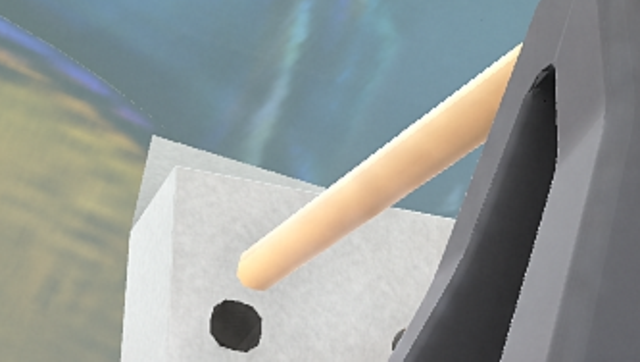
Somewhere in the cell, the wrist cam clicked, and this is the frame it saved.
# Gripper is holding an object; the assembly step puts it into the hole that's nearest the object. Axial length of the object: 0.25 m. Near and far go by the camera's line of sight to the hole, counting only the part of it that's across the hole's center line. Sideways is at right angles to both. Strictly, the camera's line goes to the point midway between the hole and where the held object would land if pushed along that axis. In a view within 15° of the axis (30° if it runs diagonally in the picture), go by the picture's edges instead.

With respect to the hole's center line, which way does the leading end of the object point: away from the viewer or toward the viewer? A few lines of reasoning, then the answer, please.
If it were straight, the object would be seen about 36° from end-on
It's seen about 20° from end-on
Its rear end leans 36 - 20 = 16° toward the viewer, so its leading end points away from the viewer
Answer: away
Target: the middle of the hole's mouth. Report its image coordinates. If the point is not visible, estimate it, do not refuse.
(236, 325)
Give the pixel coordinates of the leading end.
(256, 270)
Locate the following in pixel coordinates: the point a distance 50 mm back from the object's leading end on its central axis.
(360, 196)
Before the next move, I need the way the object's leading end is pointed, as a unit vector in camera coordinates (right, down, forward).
[-0.46, 0.38, 0.80]
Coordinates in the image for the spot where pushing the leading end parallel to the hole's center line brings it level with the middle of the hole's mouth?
(221, 314)
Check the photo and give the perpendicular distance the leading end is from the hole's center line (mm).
3.3 mm
